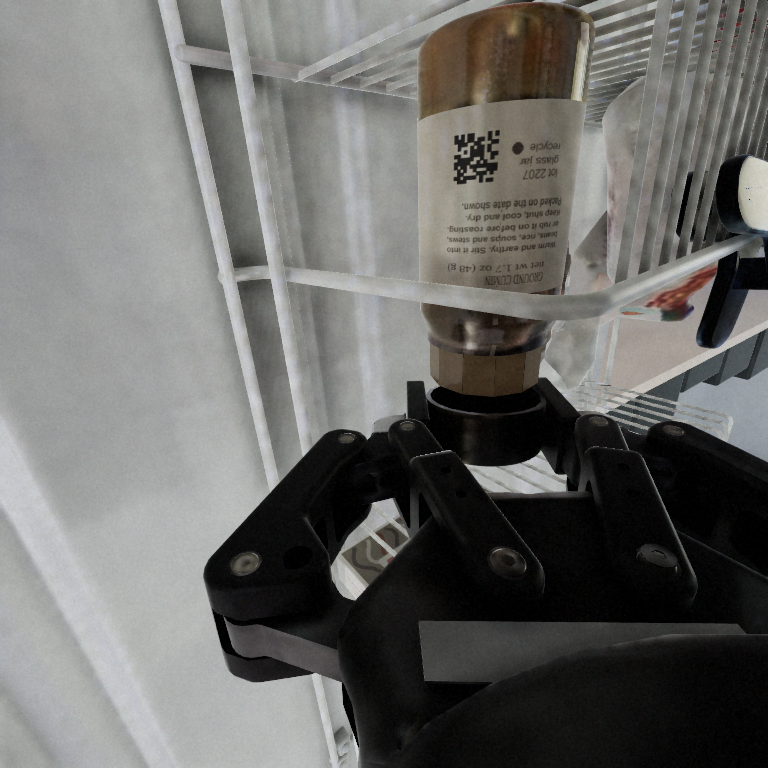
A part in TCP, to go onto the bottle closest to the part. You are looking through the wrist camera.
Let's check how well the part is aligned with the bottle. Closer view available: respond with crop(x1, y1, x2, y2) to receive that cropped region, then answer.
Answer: crop(380, 340, 570, 530)
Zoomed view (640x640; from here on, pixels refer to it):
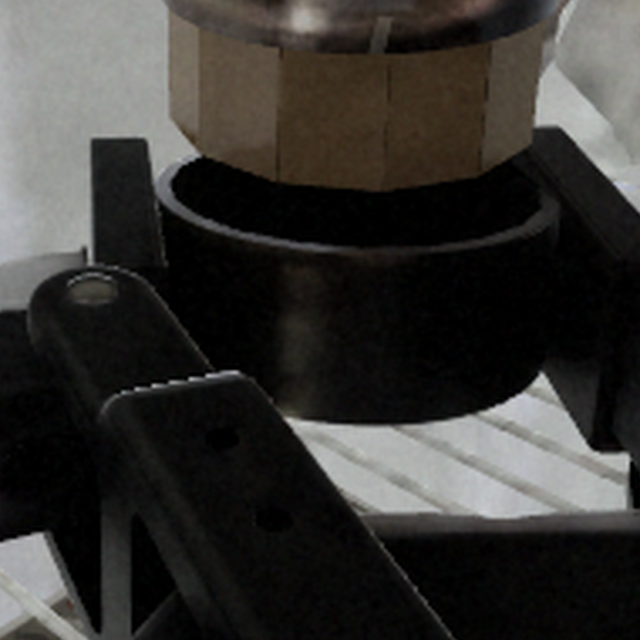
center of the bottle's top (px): (348, 113)
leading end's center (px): (350, 186)
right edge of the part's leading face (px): (562, 195)
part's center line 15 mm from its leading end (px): (345, 310)
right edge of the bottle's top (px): (536, 120)
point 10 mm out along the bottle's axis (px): (344, 195)
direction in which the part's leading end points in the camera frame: [-0.03, -0.96, -0.27]
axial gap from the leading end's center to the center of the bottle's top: 8.8 mm
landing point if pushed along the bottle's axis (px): (353, 113)
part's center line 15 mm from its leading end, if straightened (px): (344, 301)
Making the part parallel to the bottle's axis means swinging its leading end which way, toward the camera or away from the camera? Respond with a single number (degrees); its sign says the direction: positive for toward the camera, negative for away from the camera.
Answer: 8.6
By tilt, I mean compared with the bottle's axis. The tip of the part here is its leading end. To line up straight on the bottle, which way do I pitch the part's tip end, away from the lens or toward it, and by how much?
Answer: Toward the lens, 8.6°
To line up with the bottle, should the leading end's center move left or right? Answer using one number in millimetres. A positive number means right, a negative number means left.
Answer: -0.5
